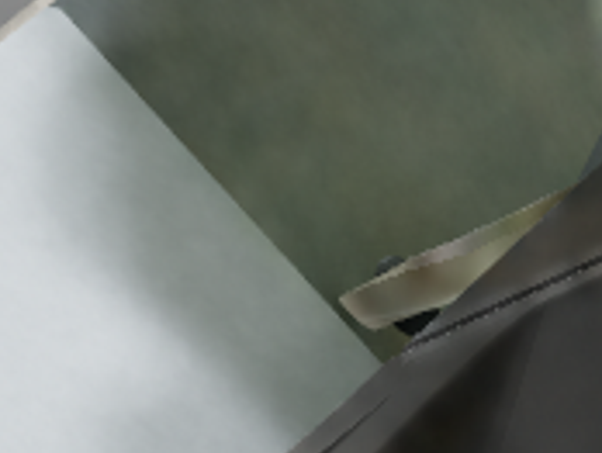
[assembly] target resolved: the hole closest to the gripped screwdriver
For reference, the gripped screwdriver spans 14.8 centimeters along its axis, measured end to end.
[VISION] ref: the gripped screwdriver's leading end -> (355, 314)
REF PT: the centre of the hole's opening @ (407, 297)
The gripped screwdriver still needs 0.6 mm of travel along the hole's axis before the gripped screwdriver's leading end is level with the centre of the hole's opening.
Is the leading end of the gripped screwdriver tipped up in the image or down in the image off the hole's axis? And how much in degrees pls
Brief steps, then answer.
Leading end at (355, 314)
10 mm back along its center line: (465, 265)
If it were straight, that would be at (464, 255)
The difference has a component of 9.3 px down in the image
At about 16.47 px/mm, that's 9.3 / 16.47 = 0.6 mm
Its rear end leans asin(0.6 / 10) = 3° that way, so its leading end points up in the image
Answer: up, 3°
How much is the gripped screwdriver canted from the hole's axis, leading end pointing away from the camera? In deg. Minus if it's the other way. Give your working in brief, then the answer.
If it were straight, the gripped screwdriver would be seen about 47° from end-on
It's seen about 45° from end-on
Its rear end leans 47 - 45 = 2° closer to the camera, so its leading end points farther from the camera
Answer: 2
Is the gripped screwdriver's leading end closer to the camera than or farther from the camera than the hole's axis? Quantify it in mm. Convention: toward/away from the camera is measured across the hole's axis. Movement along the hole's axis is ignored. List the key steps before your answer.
Leading end at (355, 314), hole at (407, 297)
Gap along the axis ≈ 0.6 mm
Pushed straight in, it lands at (349, 317)
Its miss has a component of 61.0 px closer to the camera
Scale that way ≈ 10.48 px/mm
Offset = 61.0 / 10.48 = 5.8 mm
Answer: closer, 5.8 mm
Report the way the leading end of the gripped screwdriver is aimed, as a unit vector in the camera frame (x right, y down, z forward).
[-0.75, 0.41, 0.52]
